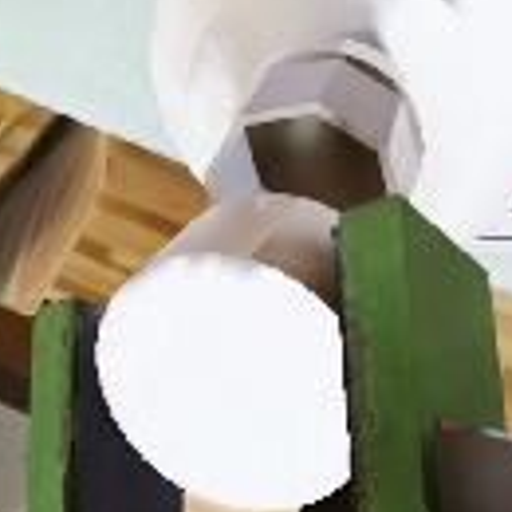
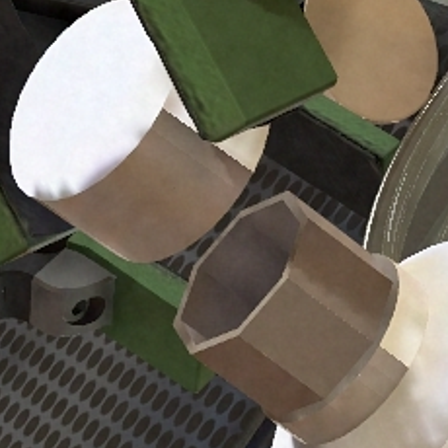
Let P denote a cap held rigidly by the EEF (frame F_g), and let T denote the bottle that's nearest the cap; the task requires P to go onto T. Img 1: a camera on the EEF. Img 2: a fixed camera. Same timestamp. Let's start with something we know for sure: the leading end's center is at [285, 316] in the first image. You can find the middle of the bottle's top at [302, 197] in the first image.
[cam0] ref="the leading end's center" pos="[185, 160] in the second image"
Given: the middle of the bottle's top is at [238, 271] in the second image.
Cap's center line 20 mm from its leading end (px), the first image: [224, 396]
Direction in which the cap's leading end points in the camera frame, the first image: [0.36, -0.27, 0.89]
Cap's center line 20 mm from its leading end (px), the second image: [86, 90]
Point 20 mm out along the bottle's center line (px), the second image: [134, 194]
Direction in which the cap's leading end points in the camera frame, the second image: [0.64, 0.49, 0.59]
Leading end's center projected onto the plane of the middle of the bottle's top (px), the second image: [263, 219]
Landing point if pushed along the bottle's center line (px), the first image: [307, 256]
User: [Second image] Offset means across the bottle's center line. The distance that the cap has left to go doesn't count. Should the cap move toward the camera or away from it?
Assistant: toward
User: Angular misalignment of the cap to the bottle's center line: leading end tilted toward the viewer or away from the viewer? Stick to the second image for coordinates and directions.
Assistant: Away
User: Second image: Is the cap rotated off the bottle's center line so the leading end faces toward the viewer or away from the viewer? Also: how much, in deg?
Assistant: Away, 9°
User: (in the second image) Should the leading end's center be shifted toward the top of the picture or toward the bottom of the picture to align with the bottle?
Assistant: Down
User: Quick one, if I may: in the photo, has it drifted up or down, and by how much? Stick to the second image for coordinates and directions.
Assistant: Up, 8.1 mm
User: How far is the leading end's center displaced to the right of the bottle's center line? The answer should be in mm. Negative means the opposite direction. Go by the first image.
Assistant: 3.4
